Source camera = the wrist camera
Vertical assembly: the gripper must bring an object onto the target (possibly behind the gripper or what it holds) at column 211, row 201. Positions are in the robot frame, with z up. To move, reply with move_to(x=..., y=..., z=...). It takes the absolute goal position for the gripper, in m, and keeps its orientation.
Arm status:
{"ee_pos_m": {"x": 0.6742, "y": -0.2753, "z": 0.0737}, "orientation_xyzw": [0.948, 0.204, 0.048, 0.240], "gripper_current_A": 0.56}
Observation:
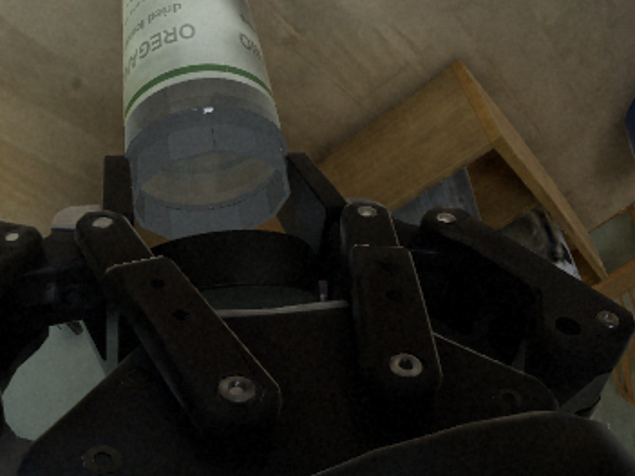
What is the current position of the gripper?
{"x": 0.6742, "y": -0.2753, "z": 0.0737}
